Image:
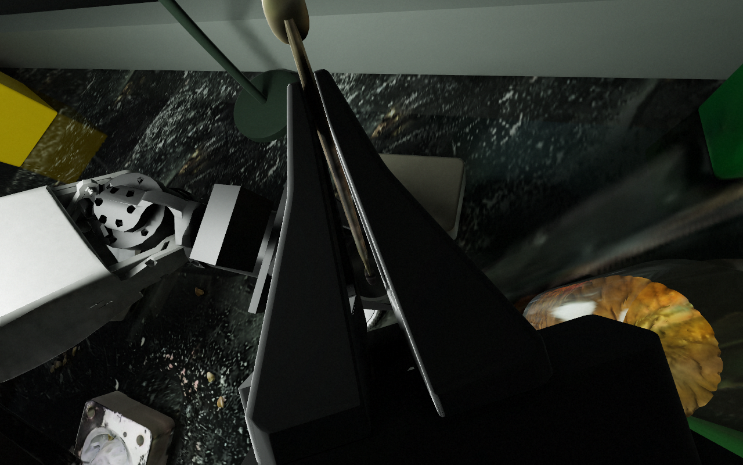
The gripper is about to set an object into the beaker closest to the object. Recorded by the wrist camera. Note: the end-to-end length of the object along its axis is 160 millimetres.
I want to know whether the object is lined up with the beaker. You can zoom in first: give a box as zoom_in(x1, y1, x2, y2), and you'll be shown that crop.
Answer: zoom_in(260, 200, 450, 390)
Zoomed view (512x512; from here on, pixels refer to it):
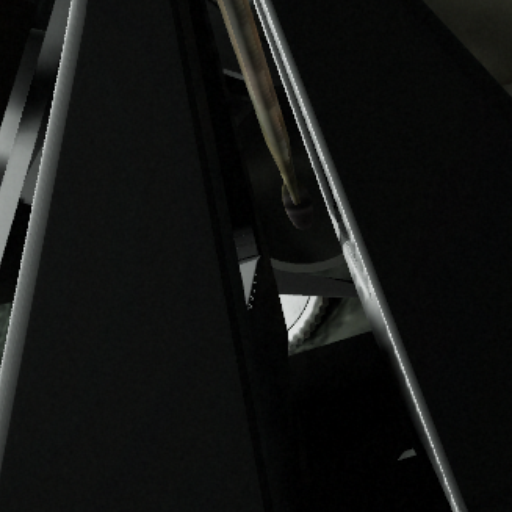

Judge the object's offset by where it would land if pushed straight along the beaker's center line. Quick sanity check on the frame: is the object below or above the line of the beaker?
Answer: Below

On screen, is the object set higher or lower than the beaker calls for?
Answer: lower

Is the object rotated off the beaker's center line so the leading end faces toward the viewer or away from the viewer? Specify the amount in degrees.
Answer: away, 1°

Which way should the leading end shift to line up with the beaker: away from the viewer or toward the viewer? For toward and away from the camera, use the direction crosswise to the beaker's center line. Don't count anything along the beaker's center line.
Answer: away

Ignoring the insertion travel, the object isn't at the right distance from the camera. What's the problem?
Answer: It's too close to the camera.

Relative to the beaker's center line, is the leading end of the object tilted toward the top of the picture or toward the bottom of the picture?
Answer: down

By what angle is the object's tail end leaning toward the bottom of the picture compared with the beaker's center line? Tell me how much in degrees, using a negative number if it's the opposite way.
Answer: -20
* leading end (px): [306, 230]
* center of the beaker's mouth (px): [302, 174]
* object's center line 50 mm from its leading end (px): [271, 123]
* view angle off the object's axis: 24°
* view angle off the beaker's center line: 18°
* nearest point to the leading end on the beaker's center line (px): [302, 173]
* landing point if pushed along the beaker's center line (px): [306, 230]
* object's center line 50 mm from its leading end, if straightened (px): [227, 208]
